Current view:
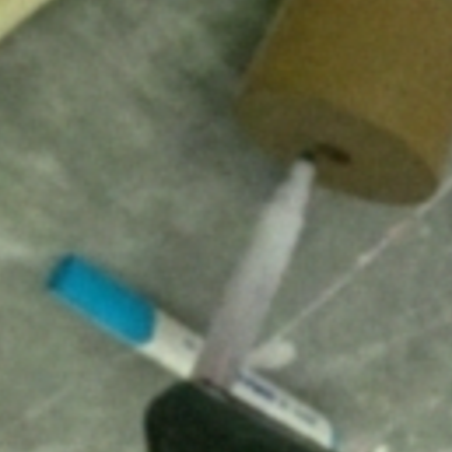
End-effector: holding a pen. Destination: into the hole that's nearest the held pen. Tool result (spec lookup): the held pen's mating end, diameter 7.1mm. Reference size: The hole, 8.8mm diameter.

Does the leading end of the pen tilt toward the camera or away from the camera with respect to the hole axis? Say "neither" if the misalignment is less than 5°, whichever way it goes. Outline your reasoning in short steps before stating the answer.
If it were straight, the pen would be seen about 69° from end-on
It's seen about 66° from end-on
Its rear end leans 69 - 66 = 3° toward the camera, so its leading end points away from the camera
So: neither
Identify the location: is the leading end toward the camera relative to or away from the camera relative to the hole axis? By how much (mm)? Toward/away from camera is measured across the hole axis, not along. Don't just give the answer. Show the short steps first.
Leading end at (310, 152), hole at (332, 153)
Gap along the axis ≈ 0.5 mm
Pushed straight in, it lands at (311, 150)
Its miss has a component of 5.8 px away from the camera
Scale that way ≈ 1.63 px/mm
Offset = 5.8 / 1.63 = 3.6 mm
So: away, 3.6 mm
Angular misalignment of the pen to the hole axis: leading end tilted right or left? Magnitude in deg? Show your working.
Leading end at (310, 152)
50 mm back along its center line: (220, 360)
If it were straight, that would be at (217, 360)
The difference has a component of 3.1 px right
At about 4.86 px/mm, that's 3.1 / 4.86 = 0.6 mm
Its rear end leans asin(0.6 / 50) = 1° that way, so its leading end points left
So: left, 1°
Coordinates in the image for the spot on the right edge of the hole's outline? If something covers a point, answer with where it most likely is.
(351, 161)
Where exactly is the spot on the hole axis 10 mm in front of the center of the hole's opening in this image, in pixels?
(315, 193)
